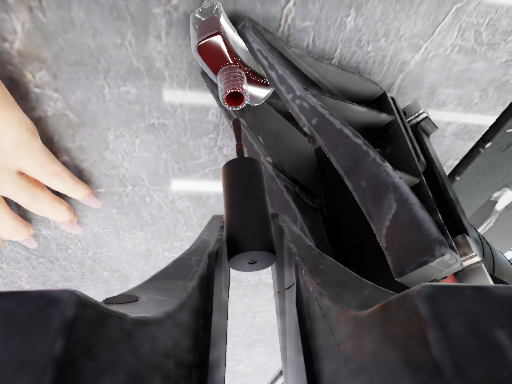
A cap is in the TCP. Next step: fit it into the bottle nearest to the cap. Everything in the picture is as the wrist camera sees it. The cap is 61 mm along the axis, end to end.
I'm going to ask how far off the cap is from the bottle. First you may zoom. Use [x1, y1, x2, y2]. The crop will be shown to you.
[180, 80, 300, 200]
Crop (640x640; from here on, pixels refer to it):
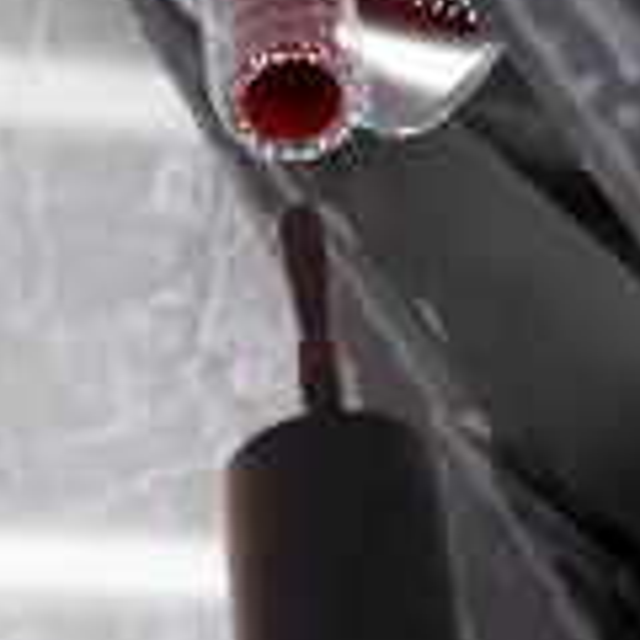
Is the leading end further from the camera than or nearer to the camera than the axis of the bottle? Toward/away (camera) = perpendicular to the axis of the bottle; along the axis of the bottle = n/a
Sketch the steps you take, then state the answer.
Leading end at (299, 214), bottle at (292, 102)
Gap along the axis ≈ 6.7 mm
Pushed straight in, it lands at (293, 153)
Its miss has a component of 51.0 px further from the camera
Scale that way ≈ 10.64 px/mm
Offset = 51.0 / 10.64 = 4.8 mm
So: further
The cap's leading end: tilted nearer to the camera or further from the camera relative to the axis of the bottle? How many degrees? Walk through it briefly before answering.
Leading end at (299, 214)
30 mm back along its center line: (335, 542)
If it were straight, that would be at (333, 525)
The difference has a component of 17.2 px further from the camera
At about 9.89 px/mm, that's 17.2 / 9.89 = 1.7 mm
Its tail end leans asin(1.7 / 30) = 3° that way, so its leading end points nearer to the camera
So: 3 degrees nearer
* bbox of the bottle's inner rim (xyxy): [242, 61, 341, 142]
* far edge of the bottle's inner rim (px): (296, 141)
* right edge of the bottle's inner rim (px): (342, 97)
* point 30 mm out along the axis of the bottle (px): (324, 398)
